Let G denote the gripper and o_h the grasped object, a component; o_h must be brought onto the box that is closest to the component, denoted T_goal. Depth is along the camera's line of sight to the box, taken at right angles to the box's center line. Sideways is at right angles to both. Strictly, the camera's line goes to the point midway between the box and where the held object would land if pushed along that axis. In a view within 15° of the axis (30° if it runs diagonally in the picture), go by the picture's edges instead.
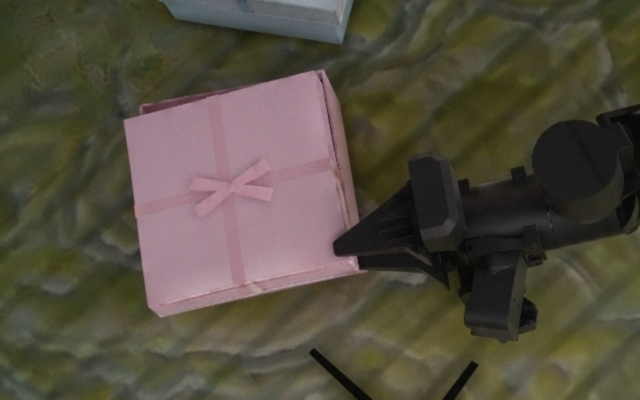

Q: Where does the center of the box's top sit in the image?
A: (244, 173)
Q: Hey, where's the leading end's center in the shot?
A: (243, 199)
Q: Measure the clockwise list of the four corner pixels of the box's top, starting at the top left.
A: (138, 105), (324, 65), (354, 244), (162, 283)
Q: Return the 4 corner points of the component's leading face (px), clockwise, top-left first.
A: (133, 131), (325, 83), (359, 272), (160, 318)
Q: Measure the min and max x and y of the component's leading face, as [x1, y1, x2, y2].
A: [133, 83, 359, 318]
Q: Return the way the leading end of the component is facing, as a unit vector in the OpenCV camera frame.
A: [0.23, 0.31, 0.92]
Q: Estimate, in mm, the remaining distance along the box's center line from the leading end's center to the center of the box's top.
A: 10.6 mm
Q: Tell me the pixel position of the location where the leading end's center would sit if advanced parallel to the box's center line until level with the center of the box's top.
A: (246, 204)
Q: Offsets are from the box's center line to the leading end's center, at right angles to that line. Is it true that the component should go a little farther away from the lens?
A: Yes
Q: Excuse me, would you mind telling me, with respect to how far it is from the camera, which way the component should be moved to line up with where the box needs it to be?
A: Farther from the camera
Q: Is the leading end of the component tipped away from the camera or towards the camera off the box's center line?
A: Towards
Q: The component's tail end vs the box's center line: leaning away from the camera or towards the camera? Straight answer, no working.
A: Away
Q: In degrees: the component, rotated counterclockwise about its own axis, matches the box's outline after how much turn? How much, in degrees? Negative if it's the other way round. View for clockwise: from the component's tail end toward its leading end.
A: -0.6
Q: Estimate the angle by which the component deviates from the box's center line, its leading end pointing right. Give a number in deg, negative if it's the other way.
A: 3.3
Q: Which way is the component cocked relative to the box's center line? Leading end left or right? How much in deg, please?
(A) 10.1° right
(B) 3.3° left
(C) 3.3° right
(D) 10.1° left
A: C
